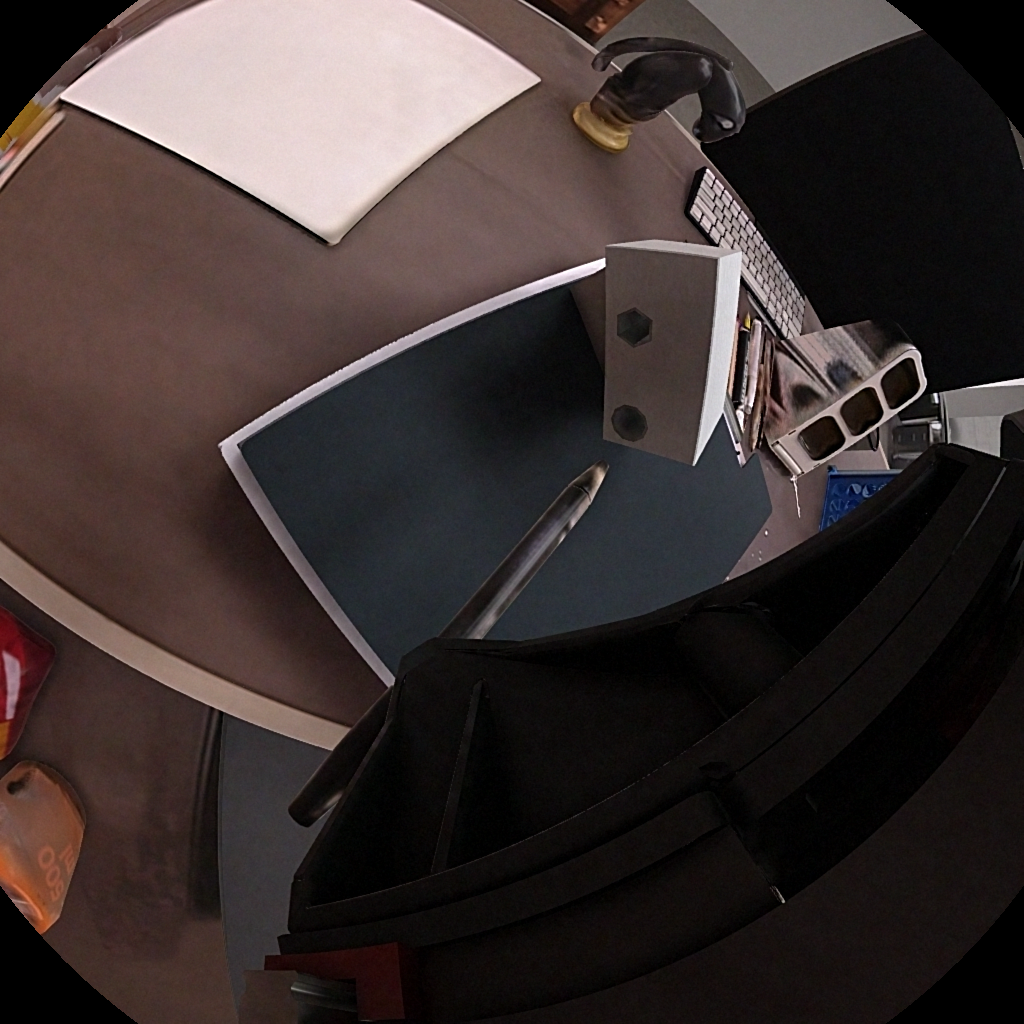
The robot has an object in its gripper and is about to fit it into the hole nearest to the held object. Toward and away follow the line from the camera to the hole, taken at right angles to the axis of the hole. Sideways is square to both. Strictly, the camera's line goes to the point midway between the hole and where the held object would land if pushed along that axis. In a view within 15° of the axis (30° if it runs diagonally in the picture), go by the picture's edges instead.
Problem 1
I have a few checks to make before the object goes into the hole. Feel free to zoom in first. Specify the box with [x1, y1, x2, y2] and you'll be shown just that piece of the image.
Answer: [550, 370, 720, 540]
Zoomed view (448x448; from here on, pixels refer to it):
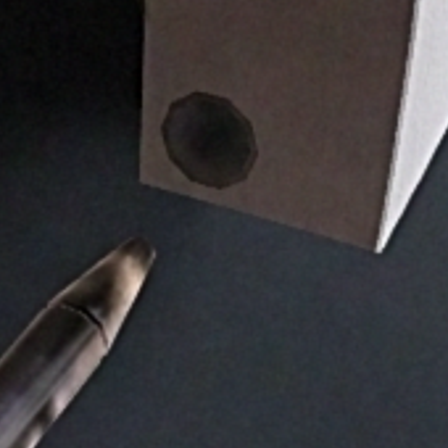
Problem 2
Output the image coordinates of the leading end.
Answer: [143, 247]
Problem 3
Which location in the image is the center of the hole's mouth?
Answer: [209, 141]
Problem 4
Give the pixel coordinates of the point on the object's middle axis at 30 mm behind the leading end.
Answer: [21, 397]
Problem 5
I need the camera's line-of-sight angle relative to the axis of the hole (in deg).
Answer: 33.5 degrees
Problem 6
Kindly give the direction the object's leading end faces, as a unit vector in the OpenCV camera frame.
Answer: [0.60, -0.65, 0.46]
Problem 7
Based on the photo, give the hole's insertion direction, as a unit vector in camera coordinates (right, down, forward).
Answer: [0.58, -0.55, 0.61]
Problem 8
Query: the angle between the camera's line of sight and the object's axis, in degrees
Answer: 49.7 degrees
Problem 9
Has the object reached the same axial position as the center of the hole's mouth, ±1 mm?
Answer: No
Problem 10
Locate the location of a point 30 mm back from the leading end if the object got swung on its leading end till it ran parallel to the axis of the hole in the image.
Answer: [31, 370]
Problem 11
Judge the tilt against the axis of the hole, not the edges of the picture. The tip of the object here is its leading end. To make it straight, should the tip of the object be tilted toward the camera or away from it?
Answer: The tip should be tilted 10.0° away from the camera.
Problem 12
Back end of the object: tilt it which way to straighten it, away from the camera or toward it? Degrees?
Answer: Toward the camera, 10.0°
